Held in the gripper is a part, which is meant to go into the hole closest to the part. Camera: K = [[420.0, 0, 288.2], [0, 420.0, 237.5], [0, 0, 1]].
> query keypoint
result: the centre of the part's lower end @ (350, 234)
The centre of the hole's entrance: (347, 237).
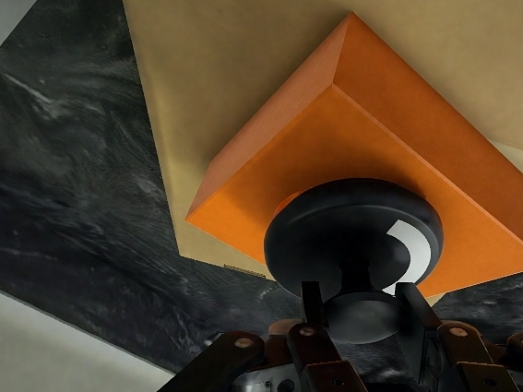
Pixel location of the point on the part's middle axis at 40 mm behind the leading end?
(360, 314)
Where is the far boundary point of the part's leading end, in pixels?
(343, 278)
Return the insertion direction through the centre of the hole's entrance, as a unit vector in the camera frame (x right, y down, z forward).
[0.22, -0.82, 0.53]
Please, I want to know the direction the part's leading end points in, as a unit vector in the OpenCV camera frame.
[0.00, -0.76, 0.64]
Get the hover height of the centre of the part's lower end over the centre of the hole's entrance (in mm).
10.6 mm
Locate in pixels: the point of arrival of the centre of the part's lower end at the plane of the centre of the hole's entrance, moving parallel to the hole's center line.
(353, 216)
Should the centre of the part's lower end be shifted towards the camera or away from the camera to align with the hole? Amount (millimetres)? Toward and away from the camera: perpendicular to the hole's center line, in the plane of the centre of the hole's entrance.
away, 18.1 mm
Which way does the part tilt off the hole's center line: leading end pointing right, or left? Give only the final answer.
left
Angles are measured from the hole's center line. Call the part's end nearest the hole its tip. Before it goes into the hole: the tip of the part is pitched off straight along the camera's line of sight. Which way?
Away from the lens
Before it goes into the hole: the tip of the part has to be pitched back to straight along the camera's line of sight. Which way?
Toward the lens
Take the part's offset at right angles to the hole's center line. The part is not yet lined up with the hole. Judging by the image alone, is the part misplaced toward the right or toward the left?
Toward the right
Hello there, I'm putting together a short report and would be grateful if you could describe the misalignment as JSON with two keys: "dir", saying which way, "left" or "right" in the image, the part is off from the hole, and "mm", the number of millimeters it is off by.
{"dir": "right", "mm": 0.8}
